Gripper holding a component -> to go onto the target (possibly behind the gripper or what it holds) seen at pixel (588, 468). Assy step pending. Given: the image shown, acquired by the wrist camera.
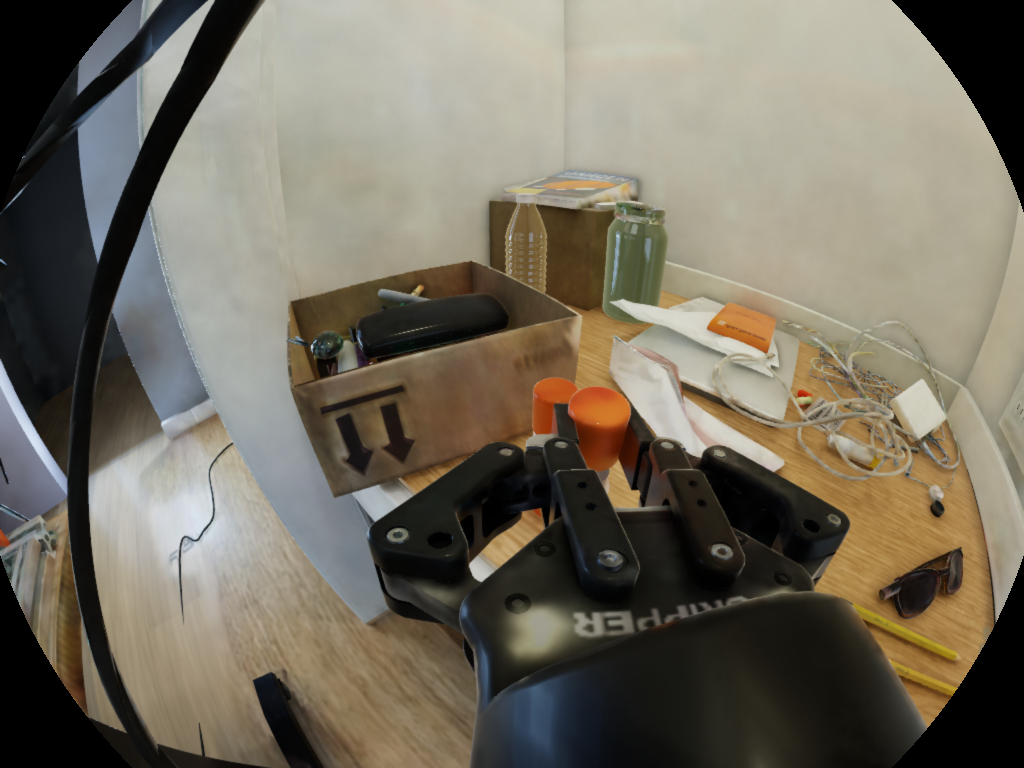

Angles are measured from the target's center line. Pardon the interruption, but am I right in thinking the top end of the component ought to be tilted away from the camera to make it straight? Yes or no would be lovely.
Yes

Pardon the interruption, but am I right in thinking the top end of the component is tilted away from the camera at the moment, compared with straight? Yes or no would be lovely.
No

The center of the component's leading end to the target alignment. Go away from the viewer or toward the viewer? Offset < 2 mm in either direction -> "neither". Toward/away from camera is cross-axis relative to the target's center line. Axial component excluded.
Away

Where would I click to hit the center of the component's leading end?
[591, 449]

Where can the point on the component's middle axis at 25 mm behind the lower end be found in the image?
[600, 409]

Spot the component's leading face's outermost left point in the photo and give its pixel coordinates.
[563, 444]

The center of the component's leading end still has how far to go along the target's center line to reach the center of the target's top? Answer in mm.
16.9 mm

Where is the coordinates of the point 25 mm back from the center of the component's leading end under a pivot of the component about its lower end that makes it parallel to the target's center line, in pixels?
[598, 406]

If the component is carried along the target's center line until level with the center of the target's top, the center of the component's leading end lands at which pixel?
[586, 474]
